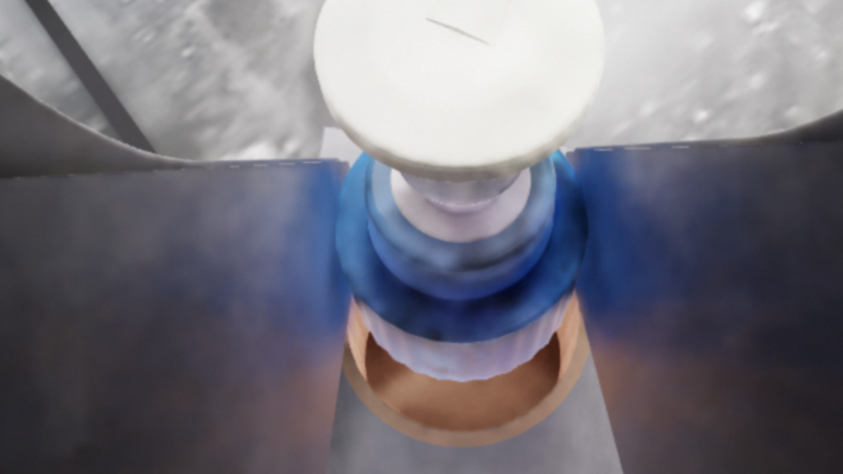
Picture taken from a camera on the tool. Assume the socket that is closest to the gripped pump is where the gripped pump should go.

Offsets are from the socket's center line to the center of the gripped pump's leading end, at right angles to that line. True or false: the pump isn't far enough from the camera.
False
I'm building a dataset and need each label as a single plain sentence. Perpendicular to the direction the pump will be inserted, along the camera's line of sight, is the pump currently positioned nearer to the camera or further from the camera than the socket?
It is positioned further from the camera.
